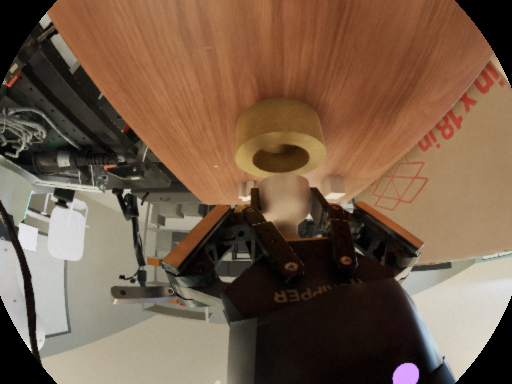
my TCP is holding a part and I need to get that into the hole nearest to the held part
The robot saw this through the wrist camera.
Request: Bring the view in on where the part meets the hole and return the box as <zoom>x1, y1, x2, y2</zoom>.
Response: <zoom>230, 110, 400, 280</zoom>
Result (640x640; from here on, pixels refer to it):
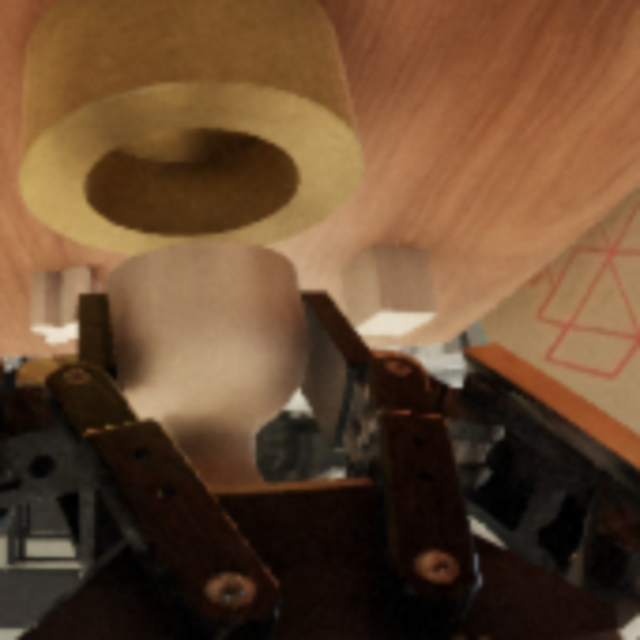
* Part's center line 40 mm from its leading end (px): (210, 447)
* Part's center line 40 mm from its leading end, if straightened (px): (209, 447)

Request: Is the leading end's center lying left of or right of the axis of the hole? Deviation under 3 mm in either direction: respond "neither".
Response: neither
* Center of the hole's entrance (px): (192, 189)

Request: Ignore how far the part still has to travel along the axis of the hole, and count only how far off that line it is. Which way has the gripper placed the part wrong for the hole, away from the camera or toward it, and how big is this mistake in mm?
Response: Away from the camera, 12 mm.

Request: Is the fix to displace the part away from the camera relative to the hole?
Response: No
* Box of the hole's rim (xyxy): [84, 128, 299, 236]

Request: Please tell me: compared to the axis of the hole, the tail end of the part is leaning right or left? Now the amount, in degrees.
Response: Right, 0.3°
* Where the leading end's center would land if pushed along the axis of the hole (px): (196, 213)
